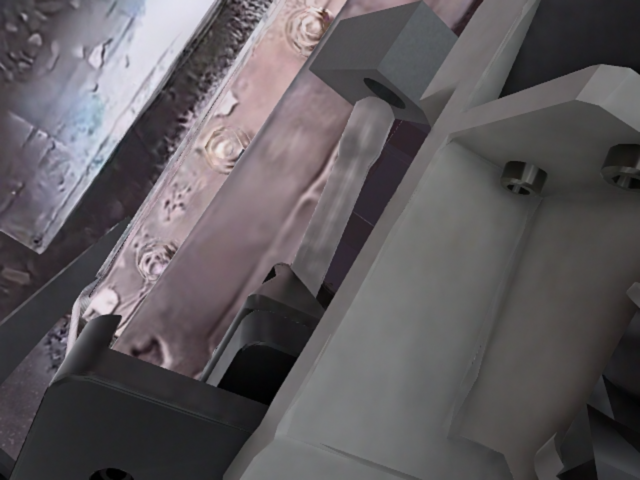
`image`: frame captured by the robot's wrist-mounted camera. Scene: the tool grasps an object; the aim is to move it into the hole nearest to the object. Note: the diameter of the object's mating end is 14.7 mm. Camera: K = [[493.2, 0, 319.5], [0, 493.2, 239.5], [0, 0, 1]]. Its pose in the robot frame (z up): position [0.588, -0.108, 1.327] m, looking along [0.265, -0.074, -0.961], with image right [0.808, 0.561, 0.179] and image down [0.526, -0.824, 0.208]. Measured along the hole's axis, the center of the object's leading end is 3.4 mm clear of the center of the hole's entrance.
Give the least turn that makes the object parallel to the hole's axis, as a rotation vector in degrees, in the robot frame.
[15, 0, -8]
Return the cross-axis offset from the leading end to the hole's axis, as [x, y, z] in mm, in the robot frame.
[-1.1, 0.0, 4.0]
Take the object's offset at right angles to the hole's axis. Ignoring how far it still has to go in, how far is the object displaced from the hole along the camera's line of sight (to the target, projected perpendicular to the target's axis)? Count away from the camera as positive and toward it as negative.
+4.1 mm
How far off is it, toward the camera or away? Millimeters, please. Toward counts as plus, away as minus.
-4.1 mm
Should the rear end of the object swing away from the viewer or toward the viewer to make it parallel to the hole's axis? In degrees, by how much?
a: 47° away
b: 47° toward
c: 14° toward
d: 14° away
d
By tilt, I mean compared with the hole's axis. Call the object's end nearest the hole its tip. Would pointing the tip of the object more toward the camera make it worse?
No
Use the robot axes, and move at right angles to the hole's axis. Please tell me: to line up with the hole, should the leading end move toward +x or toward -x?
-x
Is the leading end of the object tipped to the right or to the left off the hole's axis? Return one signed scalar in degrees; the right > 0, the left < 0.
-11
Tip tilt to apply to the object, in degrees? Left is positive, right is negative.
-11°
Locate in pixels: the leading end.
(377, 104)
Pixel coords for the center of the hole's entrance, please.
(384, 93)
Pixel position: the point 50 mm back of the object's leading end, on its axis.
(324, 232)
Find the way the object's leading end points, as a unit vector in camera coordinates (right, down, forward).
[0.38, -0.91, 0.15]
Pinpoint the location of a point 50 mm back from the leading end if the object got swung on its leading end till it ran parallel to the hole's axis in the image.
(299, 221)
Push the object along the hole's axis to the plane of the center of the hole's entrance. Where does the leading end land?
(383, 96)
